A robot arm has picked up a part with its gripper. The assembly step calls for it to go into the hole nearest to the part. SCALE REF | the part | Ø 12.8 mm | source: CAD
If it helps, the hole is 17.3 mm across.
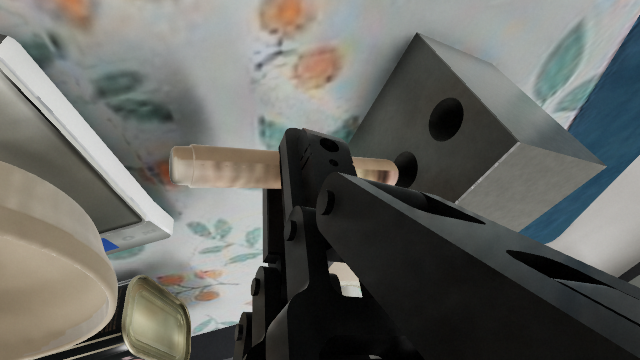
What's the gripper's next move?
Tilt the part's rear end 5 degrees up in the image and 6 degrees farther from the camera, pivoting on its leading end. Move the part 0.3 cm up in the image and 0.4 cm farther from the camera. Then push it straight in.
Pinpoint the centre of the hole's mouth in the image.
[403, 170]
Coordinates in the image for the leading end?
[392, 175]
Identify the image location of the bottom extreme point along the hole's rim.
[400, 189]
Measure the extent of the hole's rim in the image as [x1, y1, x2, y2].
[391, 151, 417, 189]
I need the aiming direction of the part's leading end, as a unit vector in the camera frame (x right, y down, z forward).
[0.85, 0.03, 0.53]
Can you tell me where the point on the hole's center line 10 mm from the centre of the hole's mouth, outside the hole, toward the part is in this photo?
[385, 167]
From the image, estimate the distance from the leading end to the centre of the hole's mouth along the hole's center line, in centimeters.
0.9
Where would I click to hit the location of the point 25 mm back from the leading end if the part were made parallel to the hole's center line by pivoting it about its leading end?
[341, 166]
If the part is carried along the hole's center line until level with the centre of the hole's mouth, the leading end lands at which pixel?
[408, 177]
